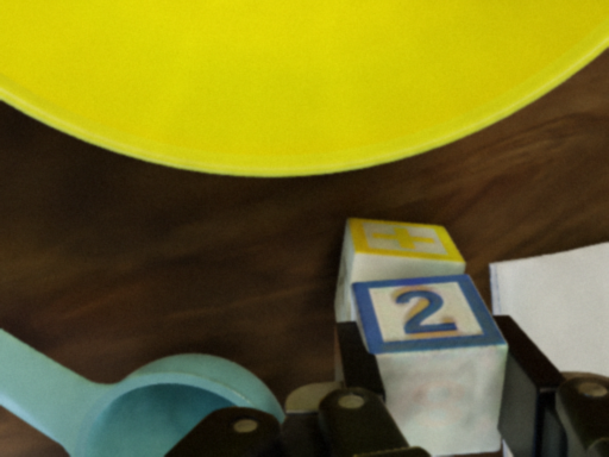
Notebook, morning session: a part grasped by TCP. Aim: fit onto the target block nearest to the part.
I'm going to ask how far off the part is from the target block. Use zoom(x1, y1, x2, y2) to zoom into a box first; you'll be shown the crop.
zoom(290, 190, 530, 430)
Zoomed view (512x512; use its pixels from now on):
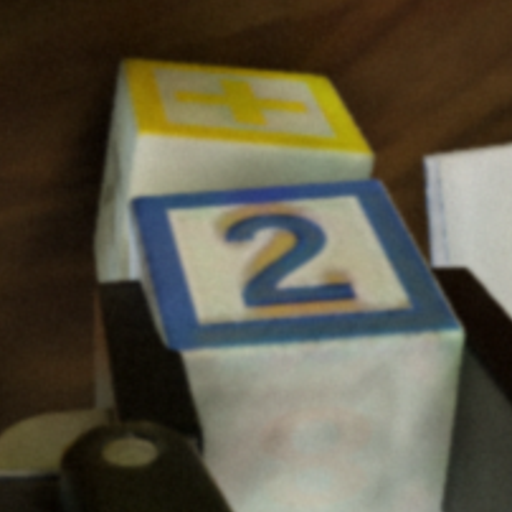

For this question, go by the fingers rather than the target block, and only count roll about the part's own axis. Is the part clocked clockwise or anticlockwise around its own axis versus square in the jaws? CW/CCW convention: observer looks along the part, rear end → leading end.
Anticlockwise

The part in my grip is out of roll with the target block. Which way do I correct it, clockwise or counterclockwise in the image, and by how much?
Clockwise, by 10°.

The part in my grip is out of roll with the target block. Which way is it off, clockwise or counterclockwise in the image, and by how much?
Counterclockwise, by 10°.

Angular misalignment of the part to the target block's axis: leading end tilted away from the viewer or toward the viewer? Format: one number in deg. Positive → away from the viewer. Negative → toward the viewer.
-6

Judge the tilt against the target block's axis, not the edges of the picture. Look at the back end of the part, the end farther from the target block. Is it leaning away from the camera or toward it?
Away

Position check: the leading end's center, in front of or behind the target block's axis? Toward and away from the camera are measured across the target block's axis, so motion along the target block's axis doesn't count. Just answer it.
Behind

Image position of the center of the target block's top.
(237, 252)

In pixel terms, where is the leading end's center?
(253, 292)

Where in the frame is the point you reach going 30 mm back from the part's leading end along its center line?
(309, 459)

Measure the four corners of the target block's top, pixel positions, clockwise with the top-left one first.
(134, 131), (378, 153), (334, 366), (104, 347)

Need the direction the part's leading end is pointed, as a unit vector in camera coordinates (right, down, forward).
[-0.05, -0.44, 0.90]

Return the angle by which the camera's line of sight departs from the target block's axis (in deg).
29°

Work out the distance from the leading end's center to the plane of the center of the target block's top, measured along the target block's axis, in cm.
0.63 cm

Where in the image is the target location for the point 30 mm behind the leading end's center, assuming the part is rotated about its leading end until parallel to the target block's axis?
(301, 436)

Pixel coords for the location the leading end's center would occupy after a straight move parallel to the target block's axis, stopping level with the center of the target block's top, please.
(245, 267)
